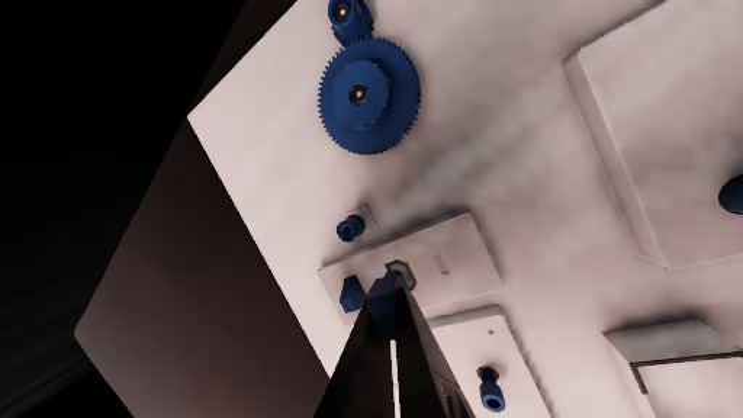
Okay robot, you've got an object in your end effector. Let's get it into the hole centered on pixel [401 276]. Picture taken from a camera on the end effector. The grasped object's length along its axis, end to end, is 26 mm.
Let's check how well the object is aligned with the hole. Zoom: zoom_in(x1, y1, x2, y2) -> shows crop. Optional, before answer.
zoom_in(320, 180, 480, 340)
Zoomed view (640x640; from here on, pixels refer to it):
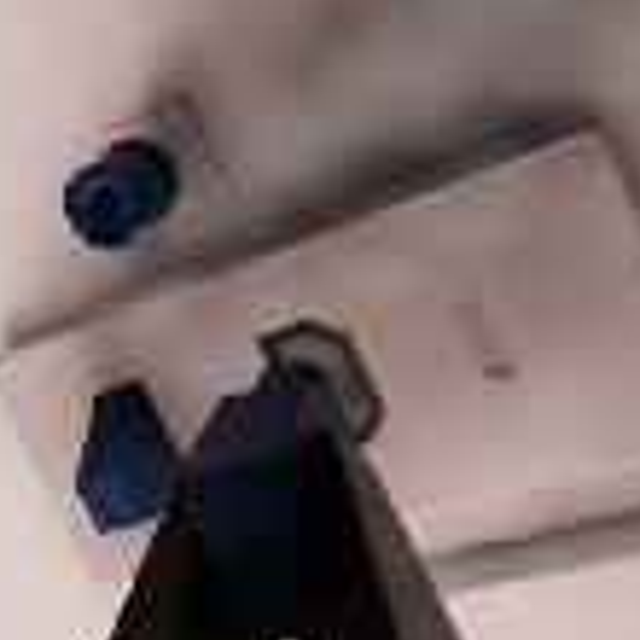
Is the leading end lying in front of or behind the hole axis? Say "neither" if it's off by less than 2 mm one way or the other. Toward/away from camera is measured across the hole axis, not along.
in front
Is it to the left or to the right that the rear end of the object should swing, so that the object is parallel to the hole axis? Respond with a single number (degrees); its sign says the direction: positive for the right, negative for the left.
+0.9
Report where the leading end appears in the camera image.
(314, 417)
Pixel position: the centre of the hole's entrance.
(325, 386)
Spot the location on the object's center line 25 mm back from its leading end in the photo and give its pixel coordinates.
(265, 547)
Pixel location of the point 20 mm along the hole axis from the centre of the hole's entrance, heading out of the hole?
(301, 456)
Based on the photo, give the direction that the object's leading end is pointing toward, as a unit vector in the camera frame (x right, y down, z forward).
[0.32, -0.23, 0.92]
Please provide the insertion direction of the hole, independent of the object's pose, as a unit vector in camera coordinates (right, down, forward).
[0.30, -0.22, 0.93]
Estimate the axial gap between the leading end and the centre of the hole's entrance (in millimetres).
28 mm
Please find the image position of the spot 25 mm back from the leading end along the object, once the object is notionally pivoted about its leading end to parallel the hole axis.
(269, 545)
